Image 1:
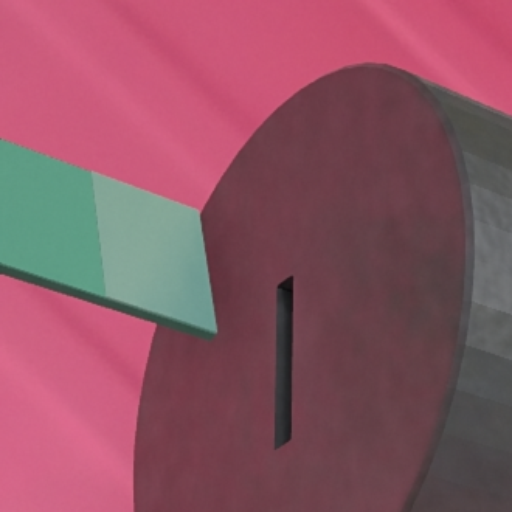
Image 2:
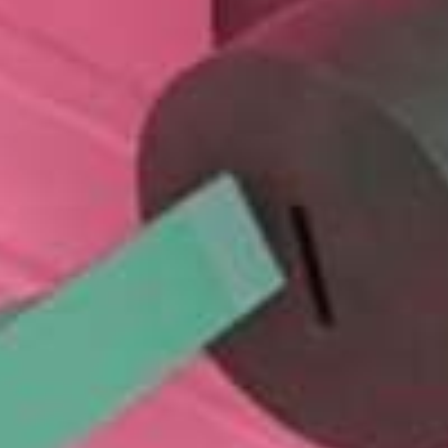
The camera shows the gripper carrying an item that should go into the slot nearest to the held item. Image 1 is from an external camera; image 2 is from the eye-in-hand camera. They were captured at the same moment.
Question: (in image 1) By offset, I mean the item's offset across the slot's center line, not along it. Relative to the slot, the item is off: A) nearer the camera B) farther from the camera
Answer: B

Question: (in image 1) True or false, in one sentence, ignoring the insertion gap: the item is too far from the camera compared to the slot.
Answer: True, it is too far from the camera.

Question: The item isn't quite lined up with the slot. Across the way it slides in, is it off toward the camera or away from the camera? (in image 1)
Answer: away

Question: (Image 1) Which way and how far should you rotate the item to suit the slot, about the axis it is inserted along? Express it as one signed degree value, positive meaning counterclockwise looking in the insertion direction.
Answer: -16°

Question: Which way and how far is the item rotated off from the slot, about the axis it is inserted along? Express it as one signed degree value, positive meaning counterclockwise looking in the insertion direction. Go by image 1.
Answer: +16°

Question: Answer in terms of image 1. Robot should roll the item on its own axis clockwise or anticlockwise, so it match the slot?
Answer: clockwise

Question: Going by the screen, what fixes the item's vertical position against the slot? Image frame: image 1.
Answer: Bring it lower

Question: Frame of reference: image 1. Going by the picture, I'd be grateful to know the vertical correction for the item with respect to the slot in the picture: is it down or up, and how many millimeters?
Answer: Down, 7 mm

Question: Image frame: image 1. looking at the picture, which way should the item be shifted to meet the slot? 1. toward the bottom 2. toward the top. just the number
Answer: 1
